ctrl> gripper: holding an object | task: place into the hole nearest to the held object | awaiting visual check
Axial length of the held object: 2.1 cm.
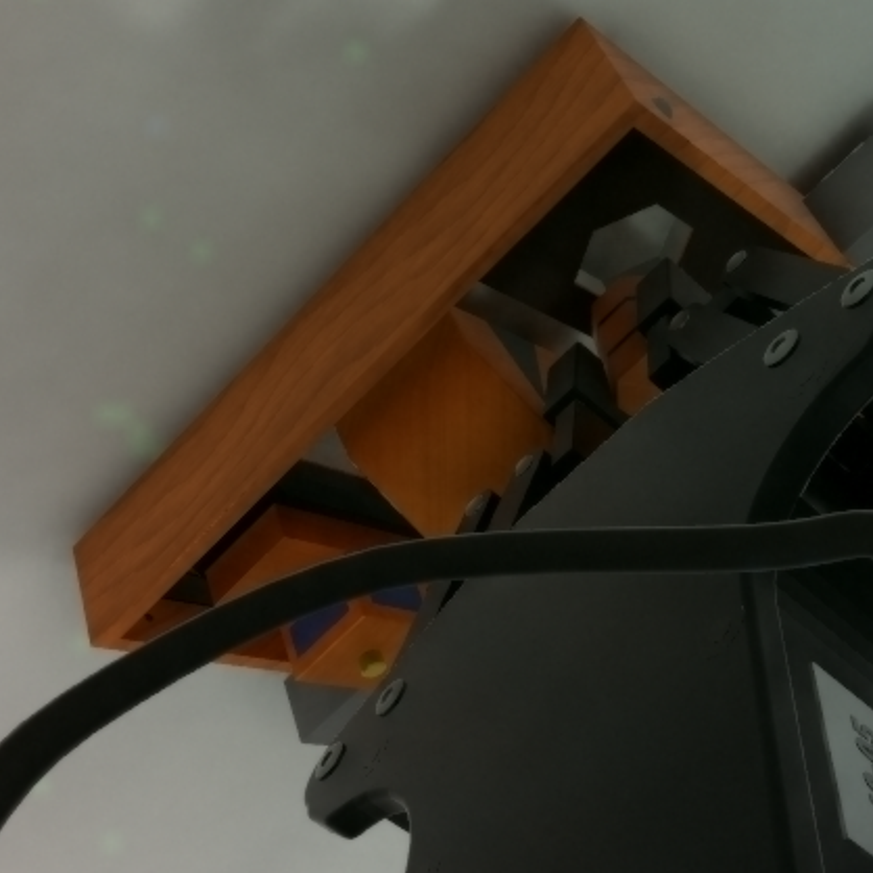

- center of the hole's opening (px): x=635, y=256
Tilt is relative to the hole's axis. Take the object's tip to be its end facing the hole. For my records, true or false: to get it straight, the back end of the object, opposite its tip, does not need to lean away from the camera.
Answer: False
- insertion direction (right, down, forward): [-0.43, -0.71, 0.56]
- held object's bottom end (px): x=638, y=313
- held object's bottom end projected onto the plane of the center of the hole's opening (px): x=631, y=303
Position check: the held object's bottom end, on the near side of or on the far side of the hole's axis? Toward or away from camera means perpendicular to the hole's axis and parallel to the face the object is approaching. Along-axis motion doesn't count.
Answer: far side
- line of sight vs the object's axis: 36°
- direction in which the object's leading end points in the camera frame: [-0.24, -0.59, 0.77]
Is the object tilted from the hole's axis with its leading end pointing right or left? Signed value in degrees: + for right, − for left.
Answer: 6
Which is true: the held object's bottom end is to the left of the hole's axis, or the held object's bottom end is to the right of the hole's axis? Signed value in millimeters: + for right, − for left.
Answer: -4.1
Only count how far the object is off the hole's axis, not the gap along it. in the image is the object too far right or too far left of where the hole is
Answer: too far left
